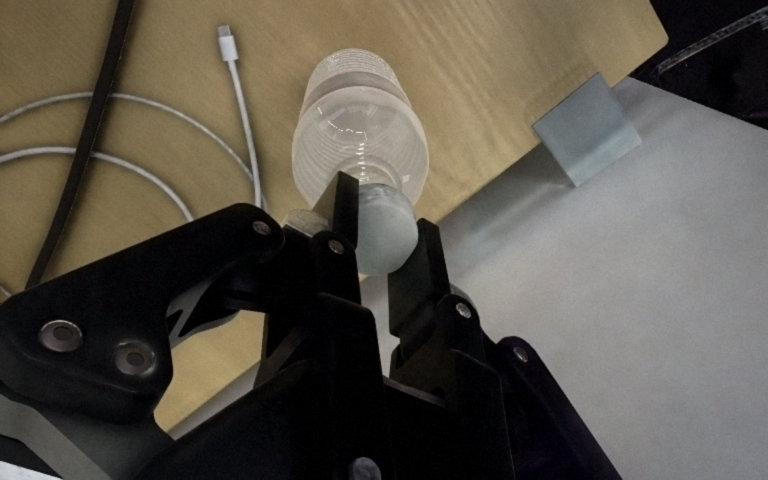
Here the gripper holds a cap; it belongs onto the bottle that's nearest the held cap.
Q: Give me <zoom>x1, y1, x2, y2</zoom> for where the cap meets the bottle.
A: <zoom>290, 110, 470, 290</zoom>
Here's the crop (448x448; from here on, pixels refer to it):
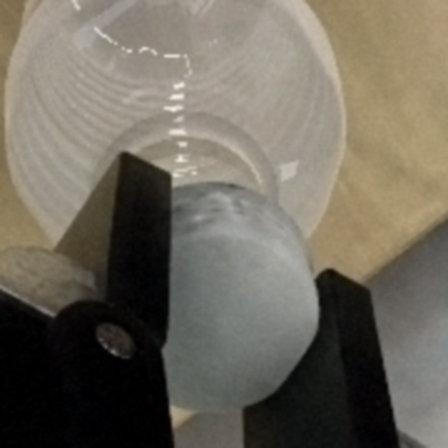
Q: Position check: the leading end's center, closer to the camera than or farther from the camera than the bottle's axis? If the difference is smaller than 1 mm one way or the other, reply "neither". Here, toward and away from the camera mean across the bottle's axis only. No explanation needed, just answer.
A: closer
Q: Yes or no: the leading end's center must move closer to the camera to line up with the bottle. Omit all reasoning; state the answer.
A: no
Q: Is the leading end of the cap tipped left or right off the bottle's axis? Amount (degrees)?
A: 3.1° left
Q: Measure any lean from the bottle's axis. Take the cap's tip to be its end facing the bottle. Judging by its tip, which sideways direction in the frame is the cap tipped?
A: Left
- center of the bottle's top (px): (185, 212)
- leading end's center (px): (205, 283)
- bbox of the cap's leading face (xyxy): [96, 181, 312, 378]
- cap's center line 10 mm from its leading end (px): (214, 316)
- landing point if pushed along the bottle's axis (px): (192, 185)
